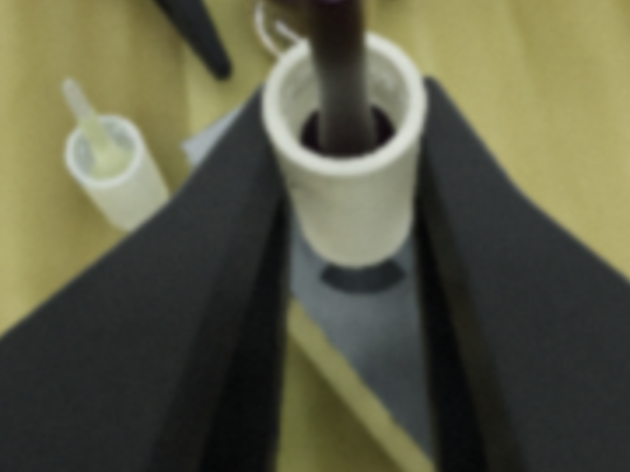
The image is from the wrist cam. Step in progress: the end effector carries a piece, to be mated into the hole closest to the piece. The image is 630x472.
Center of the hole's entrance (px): (361, 239)
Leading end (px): (356, 215)
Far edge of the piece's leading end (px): (354, 164)
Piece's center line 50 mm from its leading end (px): (339, 58)
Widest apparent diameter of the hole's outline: 118 px
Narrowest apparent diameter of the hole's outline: 108 px
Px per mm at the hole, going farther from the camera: 6.3
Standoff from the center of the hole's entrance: 6.0 mm
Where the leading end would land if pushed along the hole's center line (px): (356, 228)
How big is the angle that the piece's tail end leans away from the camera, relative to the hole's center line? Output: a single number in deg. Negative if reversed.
-1
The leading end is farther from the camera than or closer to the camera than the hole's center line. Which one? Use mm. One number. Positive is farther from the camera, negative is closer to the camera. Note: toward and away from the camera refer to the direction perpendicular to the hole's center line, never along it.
1.8
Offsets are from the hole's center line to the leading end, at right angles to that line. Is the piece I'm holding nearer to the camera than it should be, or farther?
It's farther than it should be.
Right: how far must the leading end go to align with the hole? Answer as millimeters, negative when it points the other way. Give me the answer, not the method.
0.7
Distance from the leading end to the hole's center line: 1.9 mm
